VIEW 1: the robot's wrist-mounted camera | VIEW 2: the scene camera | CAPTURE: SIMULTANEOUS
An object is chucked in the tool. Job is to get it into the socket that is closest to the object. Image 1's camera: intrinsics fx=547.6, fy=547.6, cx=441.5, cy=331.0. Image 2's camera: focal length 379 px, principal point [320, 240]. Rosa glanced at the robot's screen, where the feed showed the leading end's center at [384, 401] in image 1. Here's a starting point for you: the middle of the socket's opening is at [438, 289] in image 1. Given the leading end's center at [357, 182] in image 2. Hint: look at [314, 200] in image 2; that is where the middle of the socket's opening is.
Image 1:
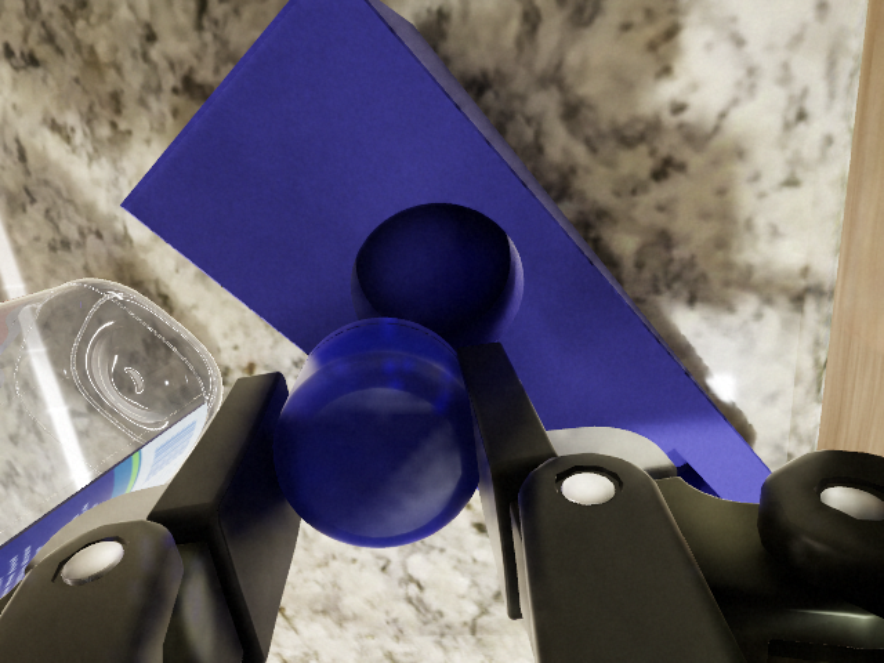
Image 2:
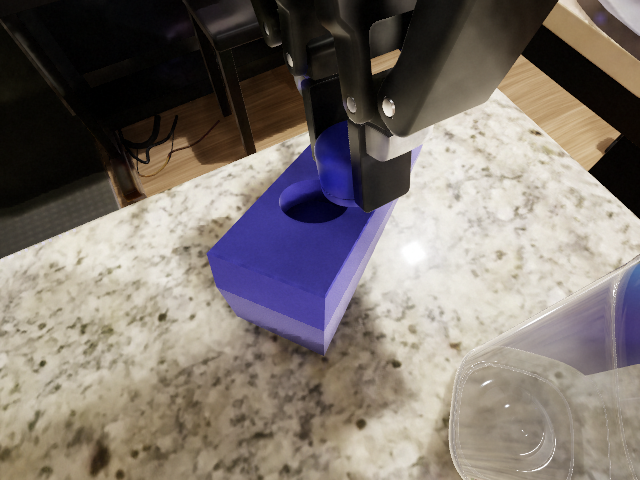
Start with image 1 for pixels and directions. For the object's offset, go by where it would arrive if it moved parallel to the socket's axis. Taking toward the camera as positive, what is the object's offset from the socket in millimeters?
-16 mm
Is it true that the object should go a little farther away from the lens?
No
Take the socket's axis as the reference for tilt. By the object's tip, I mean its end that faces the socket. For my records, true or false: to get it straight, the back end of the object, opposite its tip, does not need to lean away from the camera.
False
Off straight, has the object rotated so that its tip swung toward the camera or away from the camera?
Away from the camera
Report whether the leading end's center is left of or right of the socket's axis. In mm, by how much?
10 mm left
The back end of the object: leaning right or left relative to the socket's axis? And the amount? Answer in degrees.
0°
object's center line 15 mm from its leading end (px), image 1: [381, 440]
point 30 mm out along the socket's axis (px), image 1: [452, 374]
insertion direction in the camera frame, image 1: [-0.07, -0.45, 0.89]
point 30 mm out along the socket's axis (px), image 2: [313, 140]
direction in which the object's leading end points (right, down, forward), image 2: [0.18, 0.65, 0.74]
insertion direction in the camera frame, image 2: [-0.01, 0.71, 0.70]
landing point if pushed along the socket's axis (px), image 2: [355, 205]
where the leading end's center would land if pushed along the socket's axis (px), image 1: [385, 365]
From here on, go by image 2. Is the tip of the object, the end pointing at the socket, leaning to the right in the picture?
Yes
